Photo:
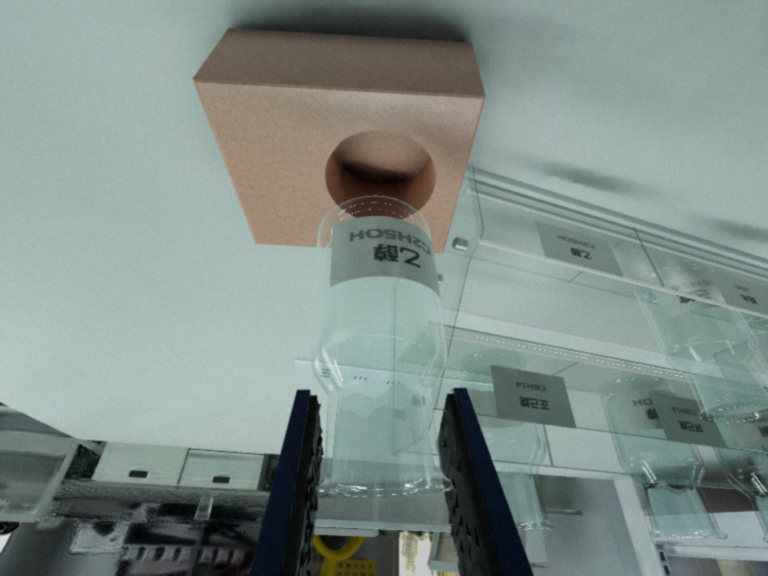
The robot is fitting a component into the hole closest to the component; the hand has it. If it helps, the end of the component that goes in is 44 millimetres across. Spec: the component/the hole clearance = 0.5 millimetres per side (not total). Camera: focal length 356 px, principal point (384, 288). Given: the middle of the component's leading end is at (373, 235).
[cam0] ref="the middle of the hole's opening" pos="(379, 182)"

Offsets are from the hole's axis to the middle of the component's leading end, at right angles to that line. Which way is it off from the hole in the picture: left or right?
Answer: Left
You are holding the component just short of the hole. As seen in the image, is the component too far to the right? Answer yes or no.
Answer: No
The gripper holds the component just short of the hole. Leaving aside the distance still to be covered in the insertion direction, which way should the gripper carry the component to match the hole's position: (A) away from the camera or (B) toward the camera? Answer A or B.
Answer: B
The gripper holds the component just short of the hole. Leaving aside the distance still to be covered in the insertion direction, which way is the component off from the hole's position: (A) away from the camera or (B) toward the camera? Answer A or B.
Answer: A
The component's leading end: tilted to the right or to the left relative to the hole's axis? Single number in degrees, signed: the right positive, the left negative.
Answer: -5
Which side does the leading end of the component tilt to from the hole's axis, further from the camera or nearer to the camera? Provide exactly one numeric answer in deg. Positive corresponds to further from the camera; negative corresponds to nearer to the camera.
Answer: -3
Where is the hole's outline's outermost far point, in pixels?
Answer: (377, 222)
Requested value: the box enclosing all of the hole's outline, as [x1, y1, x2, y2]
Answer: [325, 129, 435, 221]
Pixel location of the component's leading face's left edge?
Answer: (317, 234)
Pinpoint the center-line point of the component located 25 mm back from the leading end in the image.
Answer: (375, 288)
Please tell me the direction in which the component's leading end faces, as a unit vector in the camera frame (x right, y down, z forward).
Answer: [-0.04, -0.84, 0.53]
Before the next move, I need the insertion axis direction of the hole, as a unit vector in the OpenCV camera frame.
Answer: [0.03, -0.82, 0.57]
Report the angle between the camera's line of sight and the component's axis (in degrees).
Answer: 49°
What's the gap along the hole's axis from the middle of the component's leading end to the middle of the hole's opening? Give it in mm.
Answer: 20.4 mm
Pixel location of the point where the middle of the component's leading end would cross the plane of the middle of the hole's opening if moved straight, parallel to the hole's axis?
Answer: (376, 200)
